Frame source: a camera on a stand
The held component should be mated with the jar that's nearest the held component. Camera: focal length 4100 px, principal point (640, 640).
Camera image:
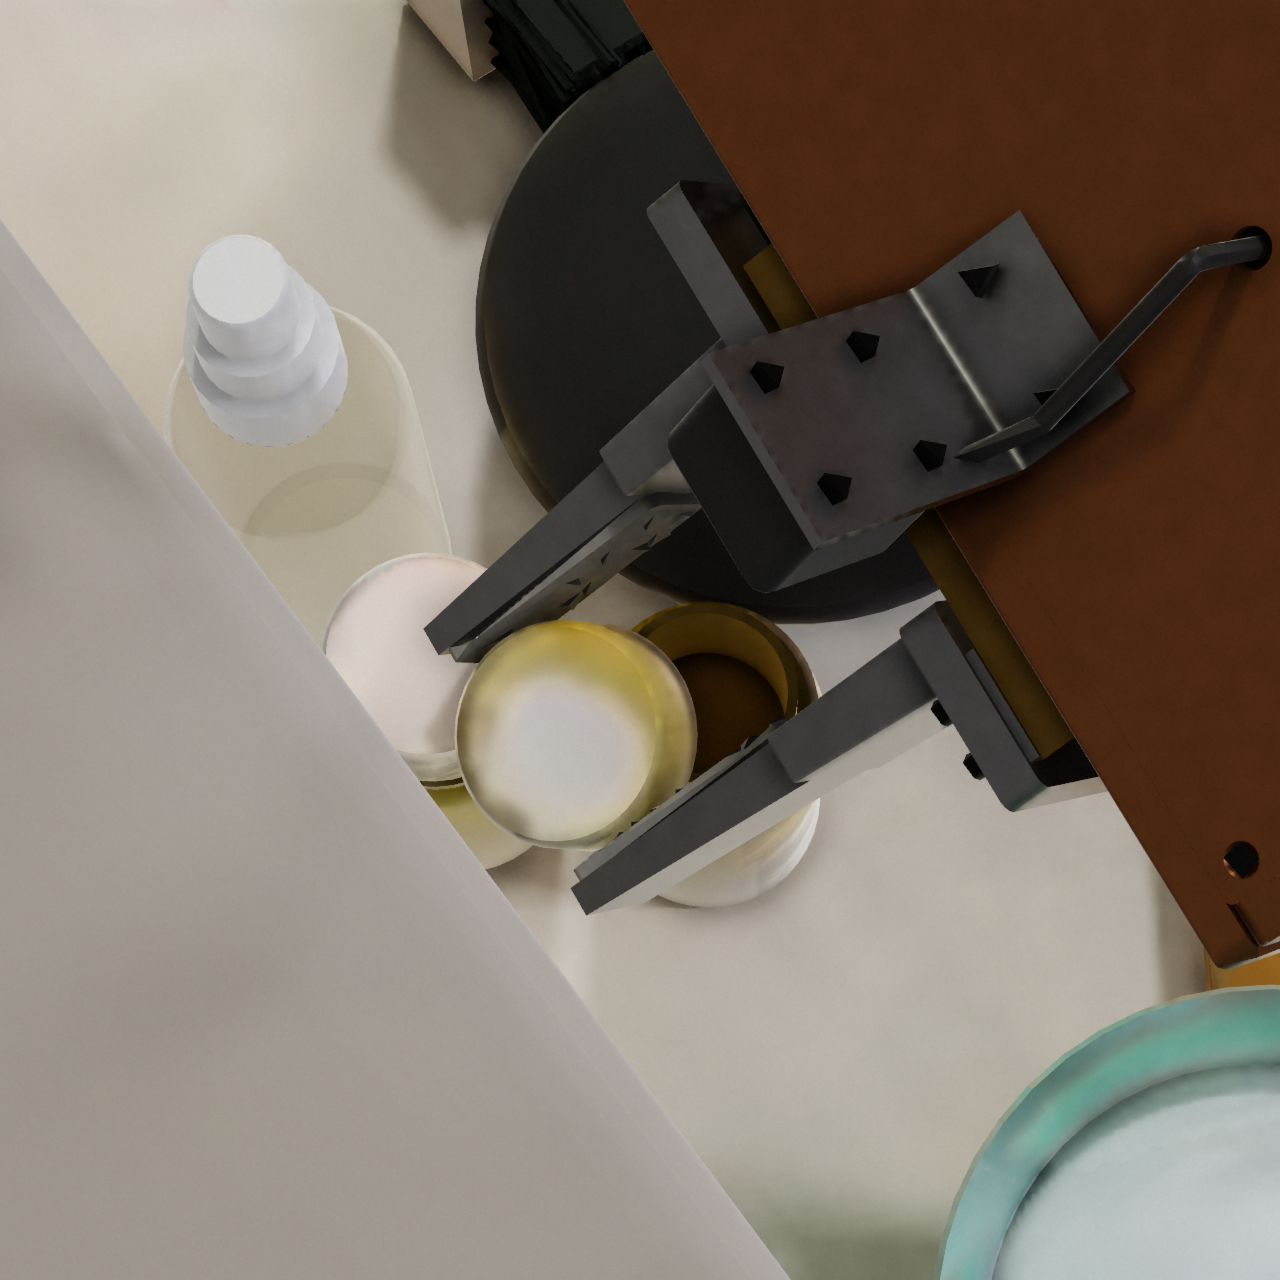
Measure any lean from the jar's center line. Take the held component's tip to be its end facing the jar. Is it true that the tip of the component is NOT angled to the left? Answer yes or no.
yes
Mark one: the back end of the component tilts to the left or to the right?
left
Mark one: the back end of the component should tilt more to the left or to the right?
right
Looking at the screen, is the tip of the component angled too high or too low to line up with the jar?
Too high
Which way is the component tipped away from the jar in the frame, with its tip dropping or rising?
rising
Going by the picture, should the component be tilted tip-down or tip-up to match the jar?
tip-down
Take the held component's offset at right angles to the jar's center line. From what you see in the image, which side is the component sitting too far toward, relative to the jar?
The left
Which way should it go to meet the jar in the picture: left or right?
Right
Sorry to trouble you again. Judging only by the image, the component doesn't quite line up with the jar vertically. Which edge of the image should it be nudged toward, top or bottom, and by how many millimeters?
Top, 8.2 mm
